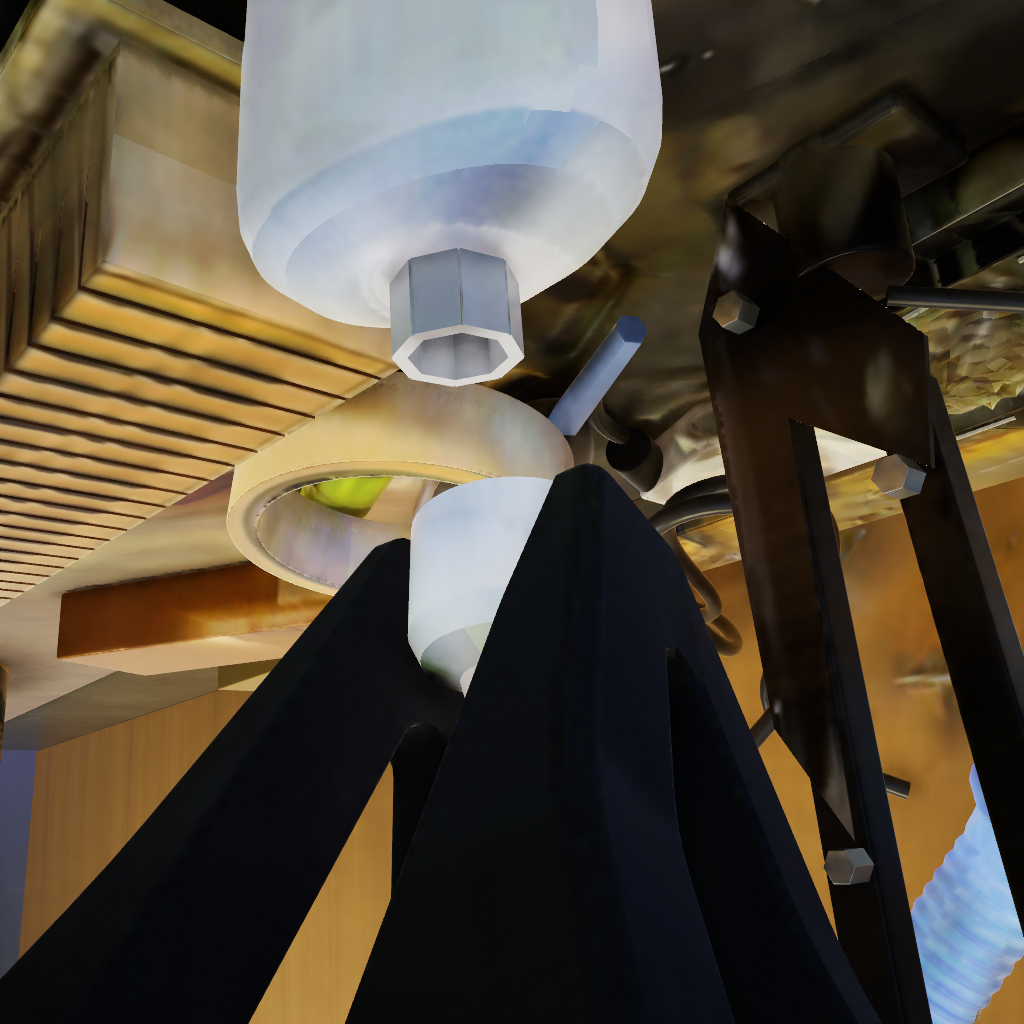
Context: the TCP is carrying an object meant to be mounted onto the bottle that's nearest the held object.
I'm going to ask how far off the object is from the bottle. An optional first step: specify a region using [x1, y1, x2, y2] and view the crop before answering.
[230, 190, 740, 700]
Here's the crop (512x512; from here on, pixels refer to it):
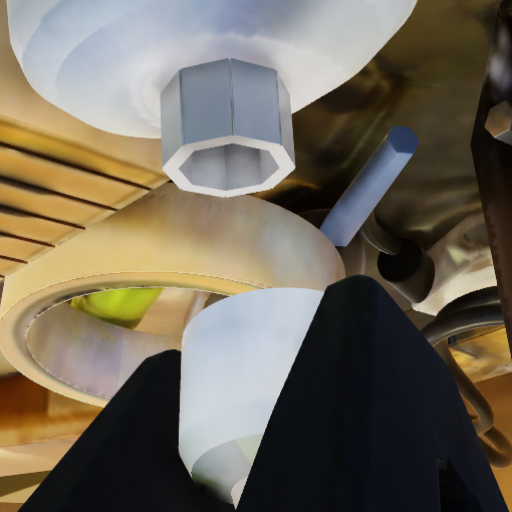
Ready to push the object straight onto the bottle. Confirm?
No. Swing the object's tail end 15° further from the camera, pivoting on its leading end. Shift the object 3.7 mm to the left and 5.3 mm further from the camera. Then slide it straight on.
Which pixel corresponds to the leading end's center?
x=281, y=344
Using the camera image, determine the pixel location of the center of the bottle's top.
x=229, y=168
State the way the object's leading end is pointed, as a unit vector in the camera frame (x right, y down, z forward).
[-0.03, -0.84, 0.54]
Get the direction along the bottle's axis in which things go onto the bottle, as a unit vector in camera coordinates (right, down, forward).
[-0.06, -0.95, 0.31]
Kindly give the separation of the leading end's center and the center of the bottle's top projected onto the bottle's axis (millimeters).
19.0 mm
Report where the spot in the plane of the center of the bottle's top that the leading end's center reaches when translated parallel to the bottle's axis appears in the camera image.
x=268, y=138
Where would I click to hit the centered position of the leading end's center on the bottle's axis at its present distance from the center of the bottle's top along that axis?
x=238, y=364
